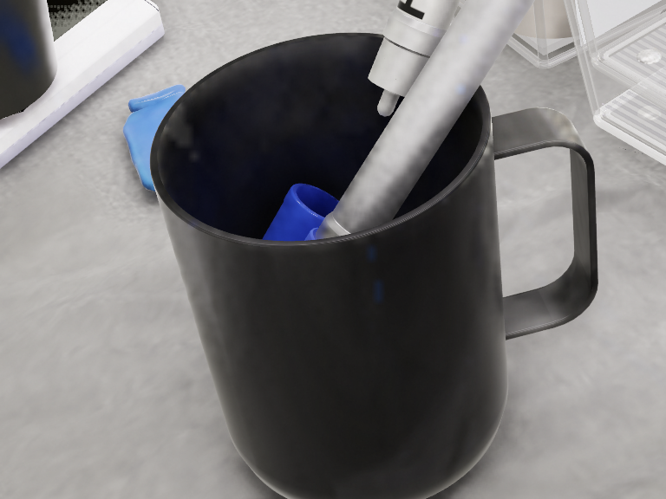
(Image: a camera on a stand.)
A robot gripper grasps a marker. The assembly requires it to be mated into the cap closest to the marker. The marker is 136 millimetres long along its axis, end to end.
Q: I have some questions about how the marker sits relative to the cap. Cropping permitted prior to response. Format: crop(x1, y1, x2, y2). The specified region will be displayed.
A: crop(210, 0, 530, 320)
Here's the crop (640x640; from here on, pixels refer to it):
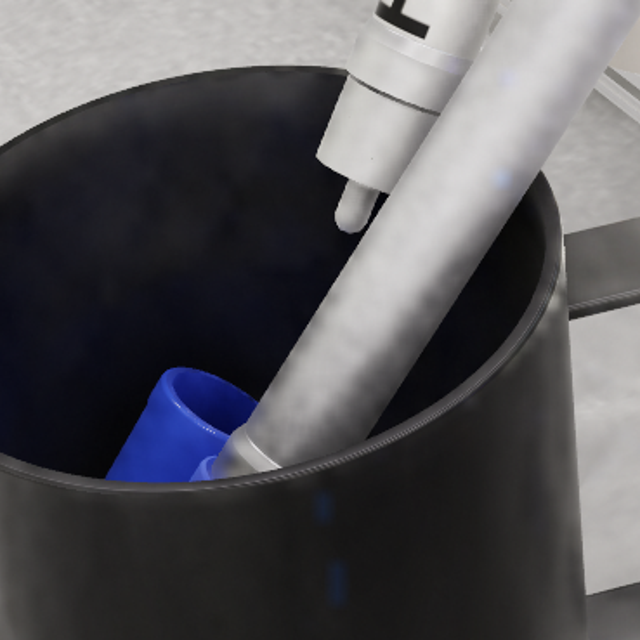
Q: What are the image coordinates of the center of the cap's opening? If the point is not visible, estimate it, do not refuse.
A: [223, 407]
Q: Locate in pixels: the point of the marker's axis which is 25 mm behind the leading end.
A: [422, 43]
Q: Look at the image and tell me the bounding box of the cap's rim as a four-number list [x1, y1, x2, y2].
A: [172, 372, 274, 443]
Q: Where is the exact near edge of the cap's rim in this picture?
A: [211, 426]
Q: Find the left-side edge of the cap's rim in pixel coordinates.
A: [173, 376]
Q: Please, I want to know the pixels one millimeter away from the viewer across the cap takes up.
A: 2.9
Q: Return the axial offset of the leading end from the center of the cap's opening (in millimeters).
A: 31.5 mm
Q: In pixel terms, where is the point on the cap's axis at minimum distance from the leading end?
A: [343, 208]
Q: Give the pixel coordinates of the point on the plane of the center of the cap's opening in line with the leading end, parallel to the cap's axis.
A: [222, 432]
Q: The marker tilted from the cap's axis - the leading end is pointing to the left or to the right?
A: right
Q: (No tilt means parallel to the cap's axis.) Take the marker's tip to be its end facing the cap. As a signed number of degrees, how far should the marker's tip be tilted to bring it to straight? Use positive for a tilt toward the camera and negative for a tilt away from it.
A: -7°
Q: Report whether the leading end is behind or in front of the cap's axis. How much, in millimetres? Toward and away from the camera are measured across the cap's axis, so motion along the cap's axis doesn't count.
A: in front, 7.5 mm
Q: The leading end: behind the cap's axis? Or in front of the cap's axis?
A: in front
